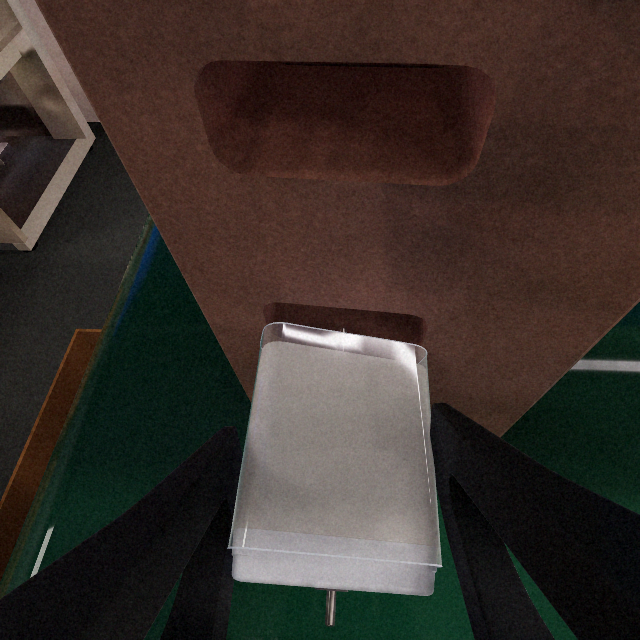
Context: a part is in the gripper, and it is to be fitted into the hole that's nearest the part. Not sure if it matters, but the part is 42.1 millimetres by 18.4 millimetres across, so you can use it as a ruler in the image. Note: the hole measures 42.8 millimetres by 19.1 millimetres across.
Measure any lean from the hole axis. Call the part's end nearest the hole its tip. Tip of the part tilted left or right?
Left
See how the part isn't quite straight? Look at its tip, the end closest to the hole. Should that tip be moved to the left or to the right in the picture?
Right
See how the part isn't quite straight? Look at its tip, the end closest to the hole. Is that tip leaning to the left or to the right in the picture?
Left
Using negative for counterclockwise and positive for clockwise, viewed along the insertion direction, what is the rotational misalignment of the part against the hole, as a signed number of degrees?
+15°
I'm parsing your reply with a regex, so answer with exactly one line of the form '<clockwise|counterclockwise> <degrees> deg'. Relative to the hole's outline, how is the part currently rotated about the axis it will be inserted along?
clockwise 15 deg
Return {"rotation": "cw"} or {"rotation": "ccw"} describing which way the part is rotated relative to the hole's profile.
{"rotation": "cw"}
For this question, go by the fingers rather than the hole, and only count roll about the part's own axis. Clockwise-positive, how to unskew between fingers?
-15°
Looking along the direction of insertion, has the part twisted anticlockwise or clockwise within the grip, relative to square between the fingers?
clockwise
